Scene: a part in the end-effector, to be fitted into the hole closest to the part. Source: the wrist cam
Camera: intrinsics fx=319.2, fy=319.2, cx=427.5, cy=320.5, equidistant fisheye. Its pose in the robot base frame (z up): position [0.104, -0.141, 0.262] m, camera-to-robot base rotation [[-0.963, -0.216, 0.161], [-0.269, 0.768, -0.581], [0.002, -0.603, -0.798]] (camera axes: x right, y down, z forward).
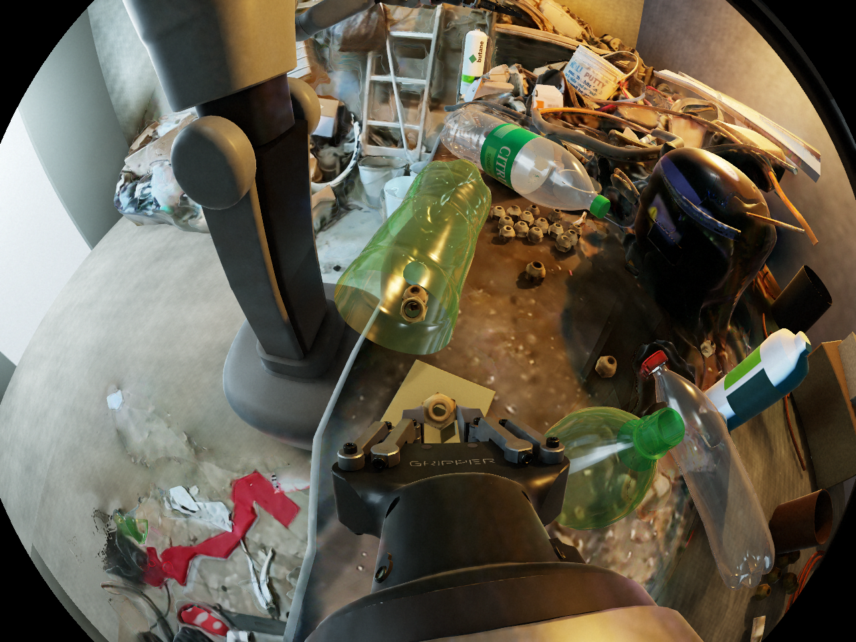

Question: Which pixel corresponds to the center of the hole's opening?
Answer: x=438, y=425

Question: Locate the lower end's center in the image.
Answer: x=438, y=412

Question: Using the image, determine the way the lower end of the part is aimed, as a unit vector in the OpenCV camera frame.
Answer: [-0.01, 0.39, 0.92]

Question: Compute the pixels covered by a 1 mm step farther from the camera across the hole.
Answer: 1.2

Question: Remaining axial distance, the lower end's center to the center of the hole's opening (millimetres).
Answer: Can't tell exactly at this size: about 4 to 31 mm. A closer look would settle it.

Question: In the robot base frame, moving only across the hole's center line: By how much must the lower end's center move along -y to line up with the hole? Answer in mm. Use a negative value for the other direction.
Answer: -2.3

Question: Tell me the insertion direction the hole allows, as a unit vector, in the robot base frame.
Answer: [0.00, 0.00, -1.00]

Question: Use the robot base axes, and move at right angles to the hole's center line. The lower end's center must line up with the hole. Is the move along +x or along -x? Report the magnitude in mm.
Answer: 0.9 mm -x

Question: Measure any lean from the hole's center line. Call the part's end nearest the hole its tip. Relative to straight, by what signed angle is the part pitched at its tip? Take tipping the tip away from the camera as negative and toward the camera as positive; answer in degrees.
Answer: -14°

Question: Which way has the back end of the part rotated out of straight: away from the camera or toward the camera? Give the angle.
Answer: Toward the camera, 14°

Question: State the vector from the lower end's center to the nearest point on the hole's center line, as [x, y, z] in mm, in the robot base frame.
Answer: [-0.9, 2.3, 0.0]

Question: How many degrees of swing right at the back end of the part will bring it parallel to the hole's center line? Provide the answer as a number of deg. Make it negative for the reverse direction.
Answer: -2

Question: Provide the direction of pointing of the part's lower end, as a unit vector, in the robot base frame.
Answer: [0.07, -0.24, -0.97]
